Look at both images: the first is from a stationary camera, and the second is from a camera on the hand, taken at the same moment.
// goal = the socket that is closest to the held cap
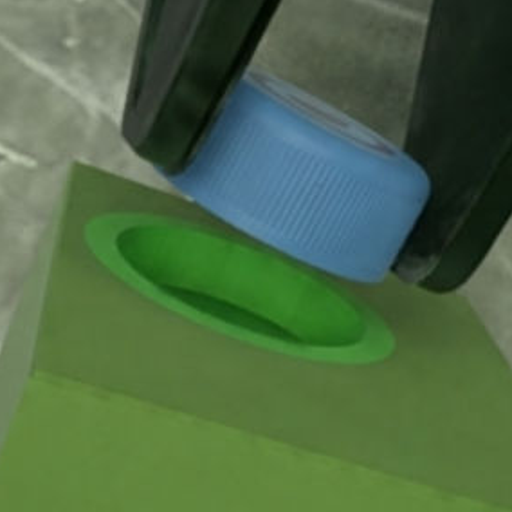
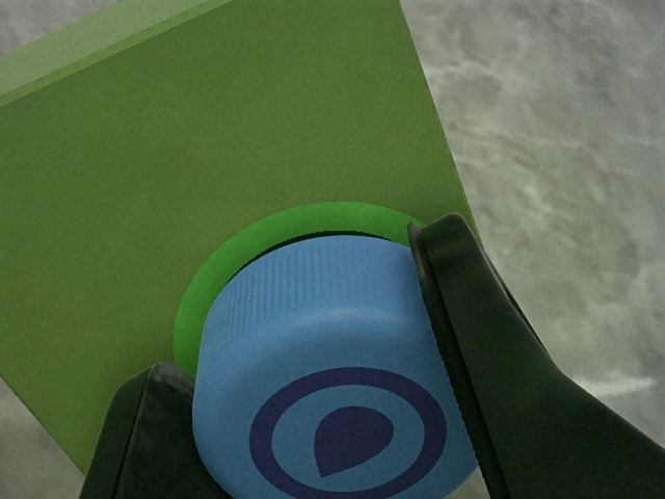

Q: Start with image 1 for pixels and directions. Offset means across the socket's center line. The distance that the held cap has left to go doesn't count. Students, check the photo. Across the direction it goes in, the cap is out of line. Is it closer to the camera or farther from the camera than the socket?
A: Closer
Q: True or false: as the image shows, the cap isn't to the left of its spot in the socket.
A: False
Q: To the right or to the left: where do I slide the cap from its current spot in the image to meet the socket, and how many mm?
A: To the right, 0.8 mm
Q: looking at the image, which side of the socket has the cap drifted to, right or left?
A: left
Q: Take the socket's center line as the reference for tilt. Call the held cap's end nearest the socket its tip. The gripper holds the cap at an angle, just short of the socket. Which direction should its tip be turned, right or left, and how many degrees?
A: Right, 7 degrees
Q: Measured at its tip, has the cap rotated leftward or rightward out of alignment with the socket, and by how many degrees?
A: Leftward, 7°
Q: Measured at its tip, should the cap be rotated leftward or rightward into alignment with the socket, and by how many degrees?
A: Rightward, 7°
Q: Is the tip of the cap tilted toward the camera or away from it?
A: toward
